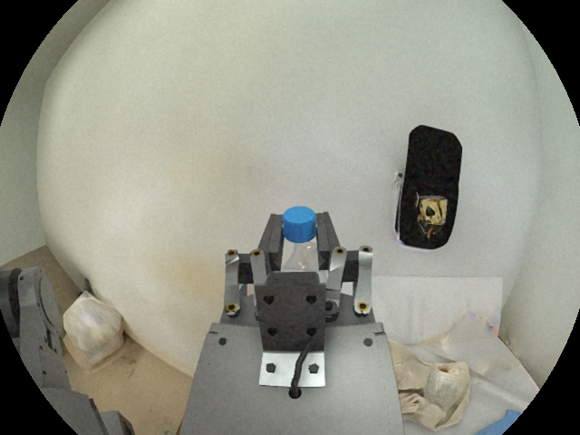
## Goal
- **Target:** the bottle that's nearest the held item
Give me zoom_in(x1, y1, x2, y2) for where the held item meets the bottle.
zoom_in(230, 180, 330, 280)
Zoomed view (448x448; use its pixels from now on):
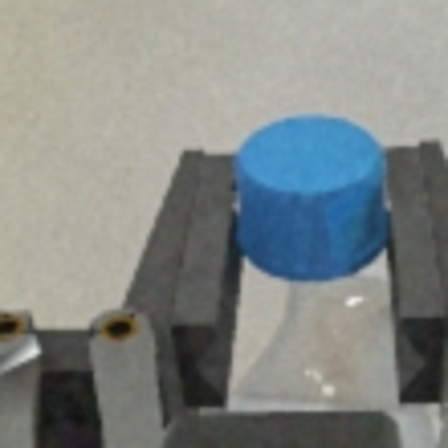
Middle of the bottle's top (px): (349, 279)
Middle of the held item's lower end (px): (313, 231)
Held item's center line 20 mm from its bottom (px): (309, 155)
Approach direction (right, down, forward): [-0.09, 0.97, 0.25]
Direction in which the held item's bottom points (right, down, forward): [0.07, 0.82, 0.57]
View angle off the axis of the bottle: 69.5°
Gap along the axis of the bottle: 7.5 mm
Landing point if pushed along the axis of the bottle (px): (309, 264)
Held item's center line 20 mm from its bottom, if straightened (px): (322, 142)
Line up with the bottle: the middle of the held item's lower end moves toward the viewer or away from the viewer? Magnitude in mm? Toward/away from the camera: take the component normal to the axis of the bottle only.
Hard to tell from this view: somewhere between 14.0 mm toward and 3.0 mm toward. I'd look again from closer, or from another side.
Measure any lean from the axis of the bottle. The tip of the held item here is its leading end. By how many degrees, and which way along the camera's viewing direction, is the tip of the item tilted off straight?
21.8° away from the camera
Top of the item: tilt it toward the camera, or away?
Away
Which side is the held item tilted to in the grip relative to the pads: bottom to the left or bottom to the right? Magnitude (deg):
Left, 0.4°
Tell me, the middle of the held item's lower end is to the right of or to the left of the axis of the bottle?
Left
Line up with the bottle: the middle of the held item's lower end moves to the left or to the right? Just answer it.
Right
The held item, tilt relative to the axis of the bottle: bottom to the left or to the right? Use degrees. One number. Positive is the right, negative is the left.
6.6
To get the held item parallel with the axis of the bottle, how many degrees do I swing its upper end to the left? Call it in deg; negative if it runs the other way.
-6.6
